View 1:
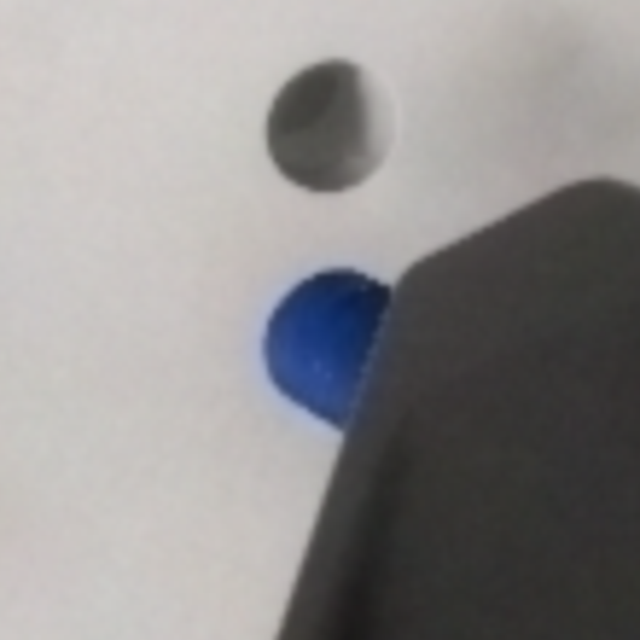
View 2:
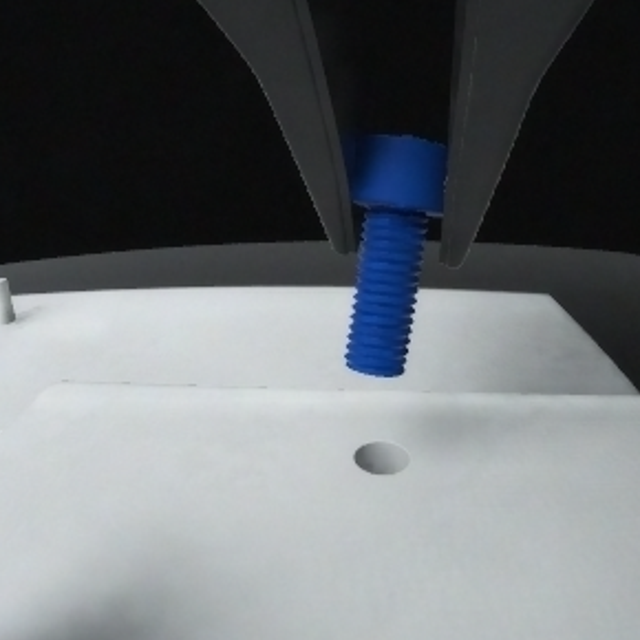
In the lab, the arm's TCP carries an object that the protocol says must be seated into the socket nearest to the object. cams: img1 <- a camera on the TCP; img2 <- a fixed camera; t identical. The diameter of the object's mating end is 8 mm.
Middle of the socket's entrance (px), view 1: (334, 127)
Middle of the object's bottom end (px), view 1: (324, 335)
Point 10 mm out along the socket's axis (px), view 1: (380, 172)
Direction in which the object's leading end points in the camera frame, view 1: [-0.55, -0.24, 0.80]
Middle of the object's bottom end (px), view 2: (374, 367)
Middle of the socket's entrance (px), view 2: (382, 456)
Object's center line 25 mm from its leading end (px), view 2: (402, 171)
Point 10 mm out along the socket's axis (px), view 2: (385, 404)
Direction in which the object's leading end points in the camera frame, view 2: [-0.11, 0.95, 0.29]
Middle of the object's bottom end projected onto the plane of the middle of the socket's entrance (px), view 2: (368, 489)
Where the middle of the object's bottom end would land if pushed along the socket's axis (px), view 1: (237, 216)
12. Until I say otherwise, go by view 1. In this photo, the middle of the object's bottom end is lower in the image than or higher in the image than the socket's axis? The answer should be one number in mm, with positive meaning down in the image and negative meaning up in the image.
5.4
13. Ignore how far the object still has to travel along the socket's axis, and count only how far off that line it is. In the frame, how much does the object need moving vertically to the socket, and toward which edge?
5.4 mm, toward the top edge
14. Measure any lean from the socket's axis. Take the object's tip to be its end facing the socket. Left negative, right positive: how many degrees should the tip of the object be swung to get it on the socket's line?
13°
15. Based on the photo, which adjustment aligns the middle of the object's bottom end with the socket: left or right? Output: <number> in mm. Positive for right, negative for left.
6.8
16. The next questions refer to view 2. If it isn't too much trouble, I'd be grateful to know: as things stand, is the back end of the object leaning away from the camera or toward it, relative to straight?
Away
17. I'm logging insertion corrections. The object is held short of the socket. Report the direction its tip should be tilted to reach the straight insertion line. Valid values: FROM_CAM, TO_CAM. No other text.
FROM_CAM
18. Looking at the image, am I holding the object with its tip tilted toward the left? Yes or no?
Yes
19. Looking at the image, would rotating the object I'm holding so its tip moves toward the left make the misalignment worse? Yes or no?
Yes
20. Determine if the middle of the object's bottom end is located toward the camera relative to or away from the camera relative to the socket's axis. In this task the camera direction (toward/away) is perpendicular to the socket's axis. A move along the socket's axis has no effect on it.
Toward
